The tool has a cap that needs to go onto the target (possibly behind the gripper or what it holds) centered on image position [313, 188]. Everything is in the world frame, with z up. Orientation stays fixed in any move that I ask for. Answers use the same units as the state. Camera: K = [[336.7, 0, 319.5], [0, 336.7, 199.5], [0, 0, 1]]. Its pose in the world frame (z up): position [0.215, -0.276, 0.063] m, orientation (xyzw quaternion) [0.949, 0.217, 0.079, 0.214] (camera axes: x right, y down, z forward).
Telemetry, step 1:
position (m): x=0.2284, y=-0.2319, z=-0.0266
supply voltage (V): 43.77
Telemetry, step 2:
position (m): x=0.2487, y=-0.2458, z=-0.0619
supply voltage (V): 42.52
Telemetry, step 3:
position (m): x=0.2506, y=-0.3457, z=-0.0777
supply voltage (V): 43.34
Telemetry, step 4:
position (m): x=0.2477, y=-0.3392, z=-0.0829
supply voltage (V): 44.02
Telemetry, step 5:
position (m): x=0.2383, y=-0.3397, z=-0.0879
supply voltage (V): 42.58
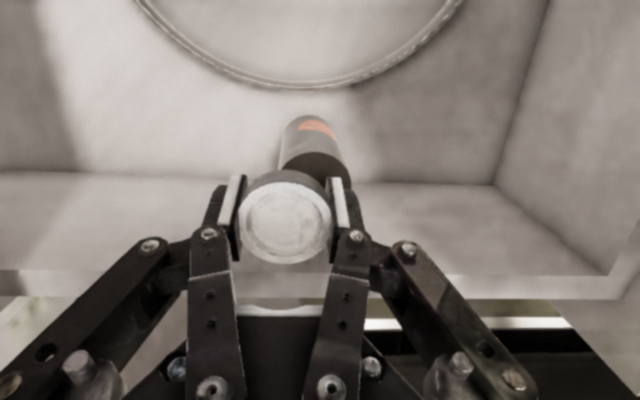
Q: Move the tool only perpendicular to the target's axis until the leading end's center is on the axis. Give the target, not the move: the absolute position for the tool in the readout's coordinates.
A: x=0.2513, y=-0.3353, z=-0.0879
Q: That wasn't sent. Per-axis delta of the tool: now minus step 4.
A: x=-0.0094, y=-0.0005, z=-0.0050
